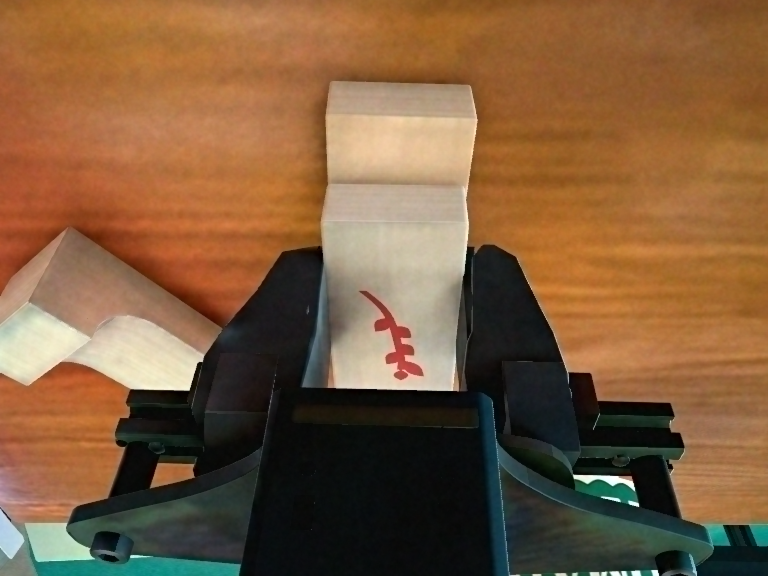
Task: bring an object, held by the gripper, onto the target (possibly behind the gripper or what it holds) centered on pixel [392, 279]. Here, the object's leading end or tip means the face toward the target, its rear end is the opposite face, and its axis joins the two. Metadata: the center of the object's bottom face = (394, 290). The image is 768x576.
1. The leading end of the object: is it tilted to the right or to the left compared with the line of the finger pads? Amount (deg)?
0.1° left

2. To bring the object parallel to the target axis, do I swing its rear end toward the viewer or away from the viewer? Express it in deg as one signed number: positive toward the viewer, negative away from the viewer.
-3.2

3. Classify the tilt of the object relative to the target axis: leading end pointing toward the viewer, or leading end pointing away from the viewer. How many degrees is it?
3.2° away

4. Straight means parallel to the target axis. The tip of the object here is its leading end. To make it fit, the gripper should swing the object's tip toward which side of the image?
Left

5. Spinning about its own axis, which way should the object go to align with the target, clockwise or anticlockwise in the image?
It should go clockwise.

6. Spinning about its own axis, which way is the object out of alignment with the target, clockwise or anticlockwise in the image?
It's out anticlockwise.

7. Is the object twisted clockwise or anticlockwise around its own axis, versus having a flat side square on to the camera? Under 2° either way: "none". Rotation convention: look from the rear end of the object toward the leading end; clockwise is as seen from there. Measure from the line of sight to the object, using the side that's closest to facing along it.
none

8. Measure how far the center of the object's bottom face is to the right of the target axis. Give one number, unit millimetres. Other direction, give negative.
0
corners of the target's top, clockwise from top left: (323, 113), (479, 117), (439, 391), (334, 389)
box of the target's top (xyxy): [323, 113, 479, 391]
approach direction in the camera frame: [0.00, -0.70, 0.72]
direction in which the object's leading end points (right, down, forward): [0.03, -0.66, 0.75]
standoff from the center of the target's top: 4 mm
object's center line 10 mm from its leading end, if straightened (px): (395, 320)
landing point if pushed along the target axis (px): (394, 278)
